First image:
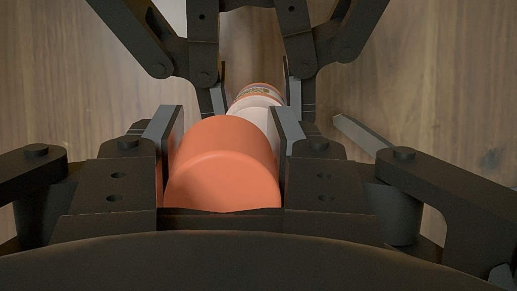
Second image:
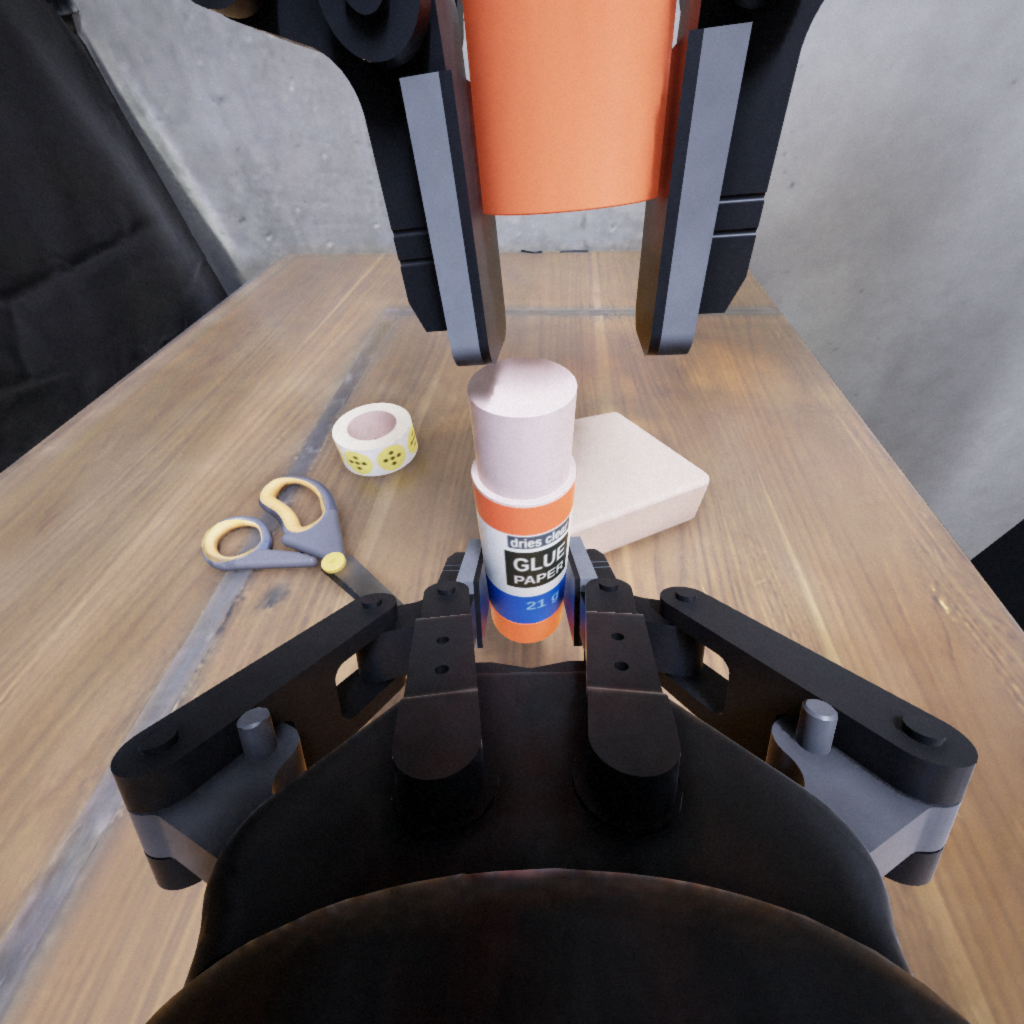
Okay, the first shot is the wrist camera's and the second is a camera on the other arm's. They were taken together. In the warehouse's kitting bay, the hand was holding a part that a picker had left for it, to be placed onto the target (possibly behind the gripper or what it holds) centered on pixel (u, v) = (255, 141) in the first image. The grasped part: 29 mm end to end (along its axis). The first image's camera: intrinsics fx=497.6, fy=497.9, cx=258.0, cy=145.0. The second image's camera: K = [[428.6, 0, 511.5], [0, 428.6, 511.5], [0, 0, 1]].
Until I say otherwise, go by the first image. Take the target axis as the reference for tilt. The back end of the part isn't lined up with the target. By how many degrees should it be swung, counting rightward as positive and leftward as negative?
-3.6°
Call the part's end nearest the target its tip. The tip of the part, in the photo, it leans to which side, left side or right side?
left
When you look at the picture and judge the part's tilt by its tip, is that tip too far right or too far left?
The tip is too far left.
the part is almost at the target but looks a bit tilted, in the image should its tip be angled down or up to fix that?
its tip should be angled down.
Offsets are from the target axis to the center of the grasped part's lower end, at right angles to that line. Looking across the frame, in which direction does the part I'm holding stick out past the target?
To the left.
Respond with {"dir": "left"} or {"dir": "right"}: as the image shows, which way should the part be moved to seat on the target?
{"dir": "right"}
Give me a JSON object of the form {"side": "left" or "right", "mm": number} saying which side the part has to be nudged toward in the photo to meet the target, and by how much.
{"side": "right", "mm": 7.9}
